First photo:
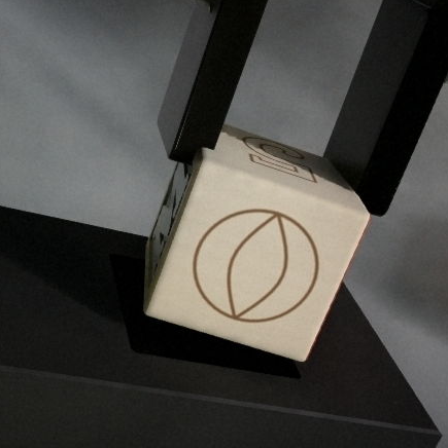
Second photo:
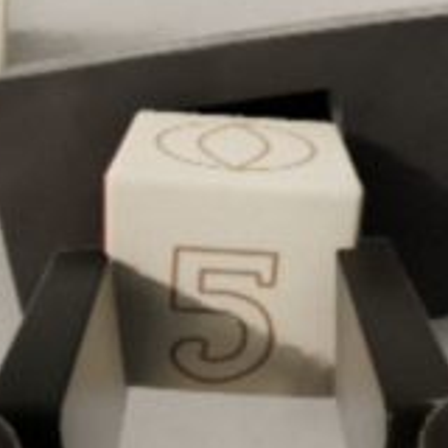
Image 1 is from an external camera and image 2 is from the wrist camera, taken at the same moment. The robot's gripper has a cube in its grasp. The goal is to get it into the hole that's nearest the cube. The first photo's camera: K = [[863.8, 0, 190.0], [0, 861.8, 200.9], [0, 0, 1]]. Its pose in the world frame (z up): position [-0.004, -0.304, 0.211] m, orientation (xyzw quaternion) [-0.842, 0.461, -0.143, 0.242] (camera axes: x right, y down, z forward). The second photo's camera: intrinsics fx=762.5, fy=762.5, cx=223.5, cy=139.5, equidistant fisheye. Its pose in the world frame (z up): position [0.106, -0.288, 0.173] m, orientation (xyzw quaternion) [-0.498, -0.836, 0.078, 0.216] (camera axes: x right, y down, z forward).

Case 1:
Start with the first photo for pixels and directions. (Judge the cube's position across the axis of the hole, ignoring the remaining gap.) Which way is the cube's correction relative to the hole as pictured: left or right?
Left

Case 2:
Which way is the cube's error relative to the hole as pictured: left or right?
Right

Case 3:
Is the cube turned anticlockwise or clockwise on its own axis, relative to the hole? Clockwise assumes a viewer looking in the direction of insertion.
Clockwise

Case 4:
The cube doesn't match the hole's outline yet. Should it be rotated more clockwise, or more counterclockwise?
It should be rotated more counterclockwise.

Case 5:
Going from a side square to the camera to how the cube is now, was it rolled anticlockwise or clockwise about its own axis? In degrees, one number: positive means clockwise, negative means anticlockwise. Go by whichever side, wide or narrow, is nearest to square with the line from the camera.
-13

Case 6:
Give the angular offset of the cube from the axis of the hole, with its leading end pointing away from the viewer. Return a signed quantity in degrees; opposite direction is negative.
-4

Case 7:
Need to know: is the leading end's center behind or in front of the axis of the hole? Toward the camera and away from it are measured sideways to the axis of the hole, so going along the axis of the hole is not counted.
Behind

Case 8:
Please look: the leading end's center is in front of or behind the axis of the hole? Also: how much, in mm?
Behind, 1.1 mm

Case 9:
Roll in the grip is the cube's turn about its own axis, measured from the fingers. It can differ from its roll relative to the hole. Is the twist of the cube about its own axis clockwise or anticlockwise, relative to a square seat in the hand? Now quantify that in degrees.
Clockwise, 6 degrees
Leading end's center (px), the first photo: (219, 302)
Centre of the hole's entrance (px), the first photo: (200, 313)
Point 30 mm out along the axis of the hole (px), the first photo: (258, 176)
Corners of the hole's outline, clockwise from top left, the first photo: (108, 252), (255, 282), (302, 379), (131, 351)
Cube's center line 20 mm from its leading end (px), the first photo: (257, 209)
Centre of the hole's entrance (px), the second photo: (248, 198)
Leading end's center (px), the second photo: (231, 206)
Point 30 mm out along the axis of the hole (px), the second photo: (250, 267)
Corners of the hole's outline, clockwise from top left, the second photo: (131, 116), (337, 86), (358, 275), (165, 301)
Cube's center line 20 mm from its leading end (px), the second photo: (228, 261)
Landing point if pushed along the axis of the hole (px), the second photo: (231, 200)
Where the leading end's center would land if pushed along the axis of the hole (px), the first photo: (213, 315)
